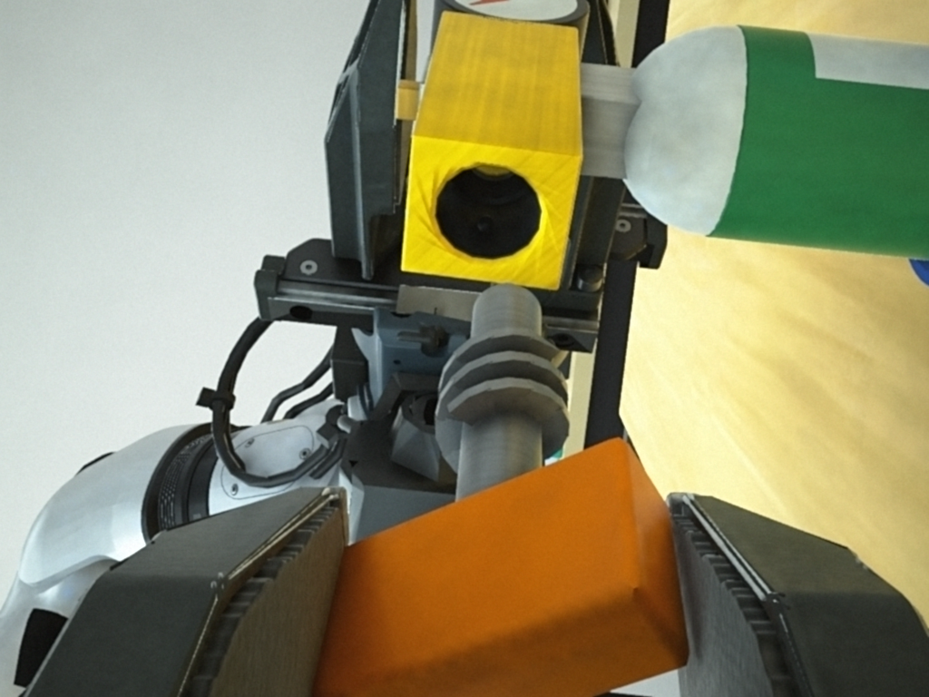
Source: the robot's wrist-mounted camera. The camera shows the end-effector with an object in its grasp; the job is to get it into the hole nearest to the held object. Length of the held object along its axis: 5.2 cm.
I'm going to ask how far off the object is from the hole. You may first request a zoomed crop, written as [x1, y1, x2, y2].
[260, 30, 700, 470]
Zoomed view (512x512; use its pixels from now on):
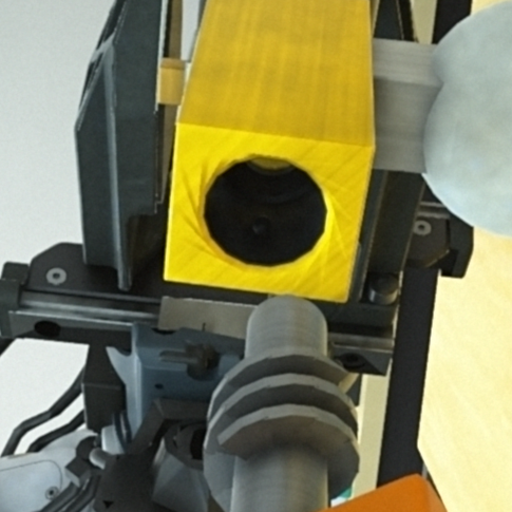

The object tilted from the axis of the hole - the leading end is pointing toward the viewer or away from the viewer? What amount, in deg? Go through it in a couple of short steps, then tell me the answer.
If it were straight, the object would be seen about 34° from end-on
It's seen about 31° from end-on
Its back end leans 34 - 31 = 3° toward the viewer, so its leading end points away from the viewer
So: Away, 3°

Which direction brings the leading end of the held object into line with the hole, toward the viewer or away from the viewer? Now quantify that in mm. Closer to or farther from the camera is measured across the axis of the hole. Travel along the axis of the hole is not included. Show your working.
Leading end at (288, 304), hole at (264, 215)
Gap along the axis ≈ 18.9 mm
Pushed straight in, it lands at (292, 202)
Its miss has a component of 15.1 px toward the viewer
Scale that way ≈ 8.46 px/mm
Offset = 15.1 / 8.46 = 1.8 mm
So: Away, 1.8 mm
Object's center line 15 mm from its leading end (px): (283, 399)
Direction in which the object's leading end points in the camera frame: [0.06, -0.56, 0.83]
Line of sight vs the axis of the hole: 30°
